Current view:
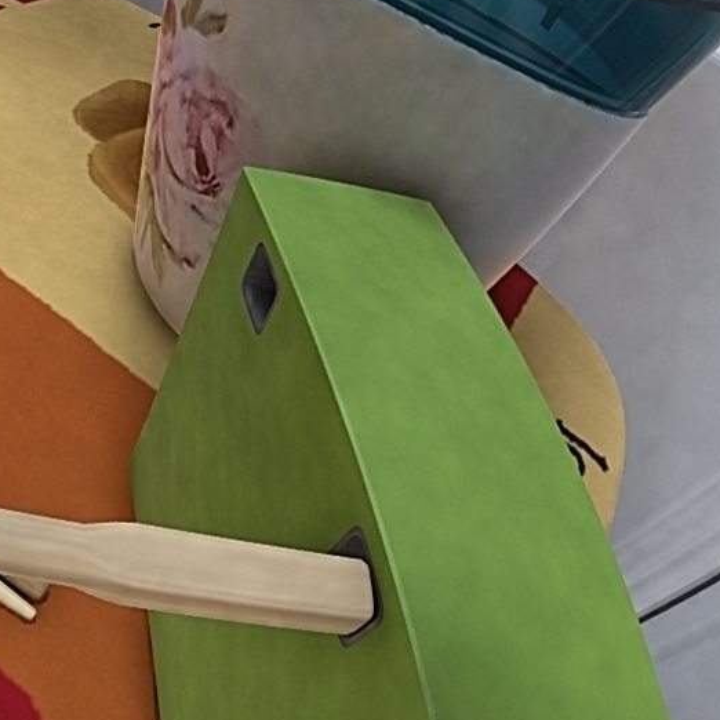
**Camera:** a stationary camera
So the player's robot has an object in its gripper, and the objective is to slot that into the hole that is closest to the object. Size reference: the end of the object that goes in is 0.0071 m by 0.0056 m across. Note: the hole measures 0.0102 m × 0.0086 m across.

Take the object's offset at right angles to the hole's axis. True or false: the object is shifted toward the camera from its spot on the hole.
True

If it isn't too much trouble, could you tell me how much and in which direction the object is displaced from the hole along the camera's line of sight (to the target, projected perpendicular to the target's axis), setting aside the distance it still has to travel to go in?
3.3 mm toward the camera
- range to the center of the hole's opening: 8.3 cm
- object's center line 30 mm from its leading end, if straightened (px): (86, 610)
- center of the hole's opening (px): (351, 587)
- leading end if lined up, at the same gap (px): (346, 588)
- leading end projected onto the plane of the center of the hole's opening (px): (368, 598)

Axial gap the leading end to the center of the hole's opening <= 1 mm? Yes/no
yes
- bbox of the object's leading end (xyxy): [346, 557, 380, 639]

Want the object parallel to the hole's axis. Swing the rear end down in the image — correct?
yes

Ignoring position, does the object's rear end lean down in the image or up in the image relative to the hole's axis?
up

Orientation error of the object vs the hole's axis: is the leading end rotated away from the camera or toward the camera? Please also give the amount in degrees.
toward, 2°

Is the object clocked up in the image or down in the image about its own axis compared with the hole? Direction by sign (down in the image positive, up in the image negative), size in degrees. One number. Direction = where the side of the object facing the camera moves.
-1

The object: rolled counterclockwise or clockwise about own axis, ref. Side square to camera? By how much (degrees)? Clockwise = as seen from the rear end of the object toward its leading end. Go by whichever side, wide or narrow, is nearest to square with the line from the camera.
counterclockwise, 29°
